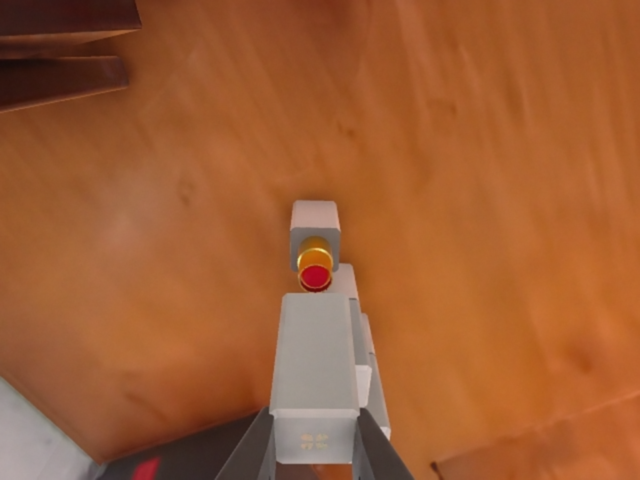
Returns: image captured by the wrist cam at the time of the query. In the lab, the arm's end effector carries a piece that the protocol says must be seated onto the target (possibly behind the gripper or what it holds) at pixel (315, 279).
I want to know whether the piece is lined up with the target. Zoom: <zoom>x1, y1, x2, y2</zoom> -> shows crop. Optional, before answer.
<zoom>230, 240, 440, 450</zoom>
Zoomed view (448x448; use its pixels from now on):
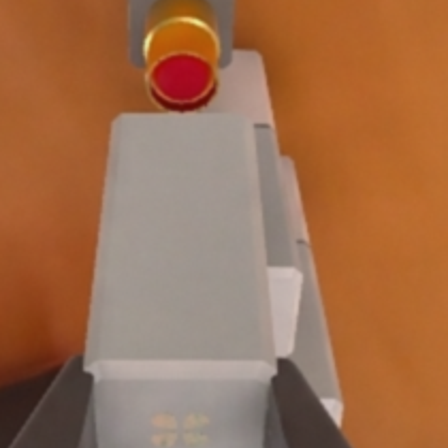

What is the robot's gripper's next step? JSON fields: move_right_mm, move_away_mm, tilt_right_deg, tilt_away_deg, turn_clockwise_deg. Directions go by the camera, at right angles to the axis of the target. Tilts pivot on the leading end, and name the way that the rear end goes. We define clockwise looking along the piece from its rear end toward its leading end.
{"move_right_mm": 0.2, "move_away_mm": -1.9, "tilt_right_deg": 1, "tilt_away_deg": -6, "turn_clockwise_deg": 0}

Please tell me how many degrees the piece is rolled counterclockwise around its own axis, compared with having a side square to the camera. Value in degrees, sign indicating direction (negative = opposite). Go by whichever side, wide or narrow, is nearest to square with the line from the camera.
+0.5
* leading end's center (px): (182, 166)
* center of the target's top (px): (182, 83)
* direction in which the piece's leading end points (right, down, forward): [0.00, -0.52, 0.85]
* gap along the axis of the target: 21.9 mm
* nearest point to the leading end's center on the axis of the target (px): (184, 156)
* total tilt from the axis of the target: 6.1°
